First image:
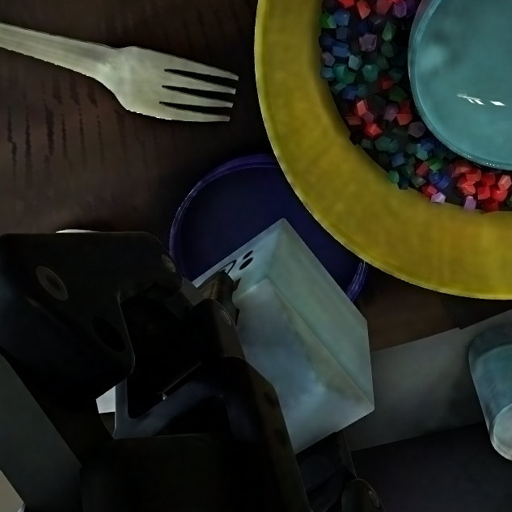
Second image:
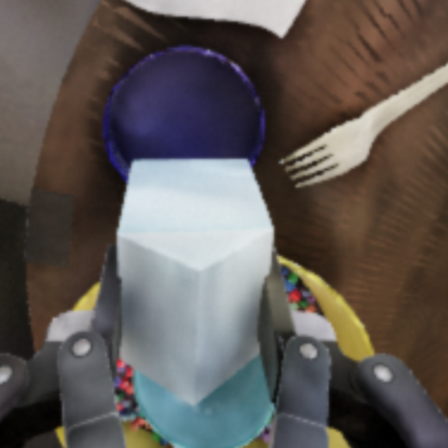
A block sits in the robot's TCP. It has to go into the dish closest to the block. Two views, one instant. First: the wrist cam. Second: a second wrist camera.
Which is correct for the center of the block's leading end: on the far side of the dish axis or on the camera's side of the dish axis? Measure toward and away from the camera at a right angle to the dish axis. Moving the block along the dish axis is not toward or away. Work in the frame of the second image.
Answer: far side
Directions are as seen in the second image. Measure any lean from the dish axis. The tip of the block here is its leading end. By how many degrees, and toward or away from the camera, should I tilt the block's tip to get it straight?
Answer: 5 degrees, away from the camera.
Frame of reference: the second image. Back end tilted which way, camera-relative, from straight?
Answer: Away from the camera.
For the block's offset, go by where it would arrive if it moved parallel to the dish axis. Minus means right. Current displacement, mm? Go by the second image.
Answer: -9 mm
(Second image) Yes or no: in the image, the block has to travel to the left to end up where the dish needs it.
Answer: Yes
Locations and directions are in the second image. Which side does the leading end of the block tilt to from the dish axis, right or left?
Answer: left
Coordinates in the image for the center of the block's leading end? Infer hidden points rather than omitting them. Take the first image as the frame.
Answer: [268, 308]
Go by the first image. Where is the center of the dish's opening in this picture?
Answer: [267, 257]
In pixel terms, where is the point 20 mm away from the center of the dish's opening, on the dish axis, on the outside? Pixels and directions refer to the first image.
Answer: [262, 278]
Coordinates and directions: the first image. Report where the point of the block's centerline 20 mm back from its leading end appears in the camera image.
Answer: [262, 332]
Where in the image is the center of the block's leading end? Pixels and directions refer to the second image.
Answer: [188, 211]
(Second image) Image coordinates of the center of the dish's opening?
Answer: [183, 130]
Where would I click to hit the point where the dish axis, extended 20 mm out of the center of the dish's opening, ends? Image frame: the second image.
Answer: [180, 140]
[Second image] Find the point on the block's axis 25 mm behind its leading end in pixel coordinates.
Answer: [192, 246]
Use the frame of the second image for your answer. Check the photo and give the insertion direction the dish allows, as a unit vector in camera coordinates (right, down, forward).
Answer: [0.01, -0.23, 0.97]
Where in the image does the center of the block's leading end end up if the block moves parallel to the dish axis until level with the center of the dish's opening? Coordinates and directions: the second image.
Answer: [195, 158]
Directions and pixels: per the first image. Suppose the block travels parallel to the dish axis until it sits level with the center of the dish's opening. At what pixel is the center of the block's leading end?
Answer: [286, 226]
